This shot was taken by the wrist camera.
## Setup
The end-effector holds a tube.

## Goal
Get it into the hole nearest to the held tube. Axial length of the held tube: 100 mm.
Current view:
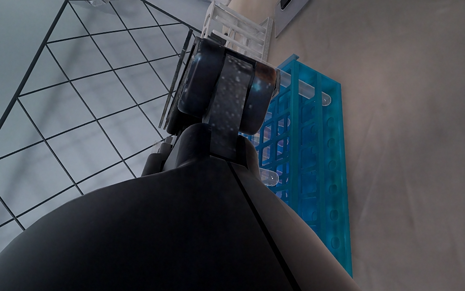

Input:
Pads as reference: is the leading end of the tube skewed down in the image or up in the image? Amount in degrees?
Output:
0 degrees

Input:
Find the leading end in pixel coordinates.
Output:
[277, 180]

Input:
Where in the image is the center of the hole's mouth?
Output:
[281, 174]

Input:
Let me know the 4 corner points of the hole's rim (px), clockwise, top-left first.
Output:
[274, 165], [289, 160], [288, 183], [273, 187]

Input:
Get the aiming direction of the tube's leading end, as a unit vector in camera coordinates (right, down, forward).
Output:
[0.87, 0.26, 0.42]

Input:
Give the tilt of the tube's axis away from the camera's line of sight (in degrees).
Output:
54 degrees

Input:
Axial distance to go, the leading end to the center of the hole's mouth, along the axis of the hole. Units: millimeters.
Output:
2.4 mm

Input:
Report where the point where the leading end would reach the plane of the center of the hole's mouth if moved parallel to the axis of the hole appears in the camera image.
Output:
[279, 180]

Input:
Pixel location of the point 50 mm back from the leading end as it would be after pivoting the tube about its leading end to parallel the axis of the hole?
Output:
[222, 165]
